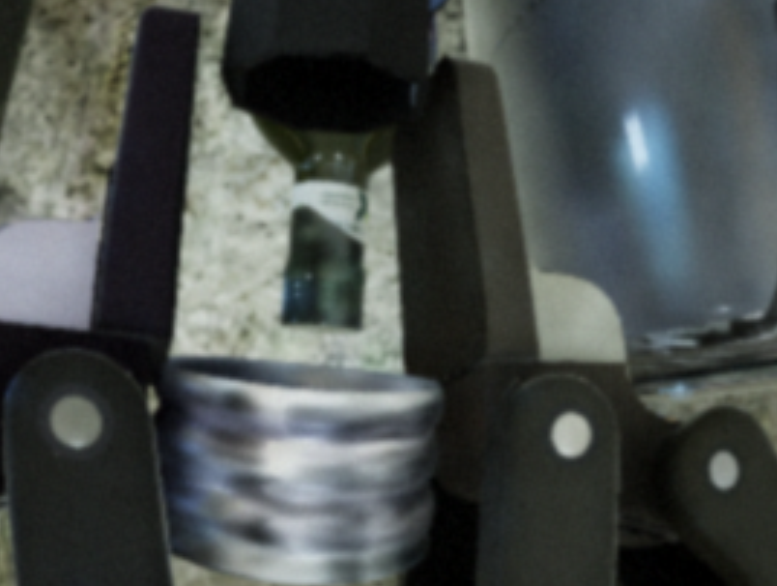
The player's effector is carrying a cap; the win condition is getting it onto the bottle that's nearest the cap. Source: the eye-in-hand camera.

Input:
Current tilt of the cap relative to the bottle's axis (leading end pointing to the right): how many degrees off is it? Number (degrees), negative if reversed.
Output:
1
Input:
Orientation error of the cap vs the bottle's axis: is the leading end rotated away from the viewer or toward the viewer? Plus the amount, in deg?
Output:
8° toward
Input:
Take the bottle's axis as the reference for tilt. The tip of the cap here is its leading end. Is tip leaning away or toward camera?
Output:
toward
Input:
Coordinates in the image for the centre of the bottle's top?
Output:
[325, 96]
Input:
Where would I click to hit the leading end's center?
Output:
[300, 373]
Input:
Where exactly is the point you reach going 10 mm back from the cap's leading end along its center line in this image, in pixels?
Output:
[291, 466]
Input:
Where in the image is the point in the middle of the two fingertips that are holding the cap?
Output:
[307, 76]
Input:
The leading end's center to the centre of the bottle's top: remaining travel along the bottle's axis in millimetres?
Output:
30.5 mm
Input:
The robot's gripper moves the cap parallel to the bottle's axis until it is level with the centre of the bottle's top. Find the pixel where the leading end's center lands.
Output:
[322, 102]
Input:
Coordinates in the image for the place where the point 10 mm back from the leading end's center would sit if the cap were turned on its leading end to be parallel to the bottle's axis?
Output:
[292, 468]
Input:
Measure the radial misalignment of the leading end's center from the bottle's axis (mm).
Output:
1.9
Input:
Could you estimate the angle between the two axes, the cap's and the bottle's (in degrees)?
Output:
8
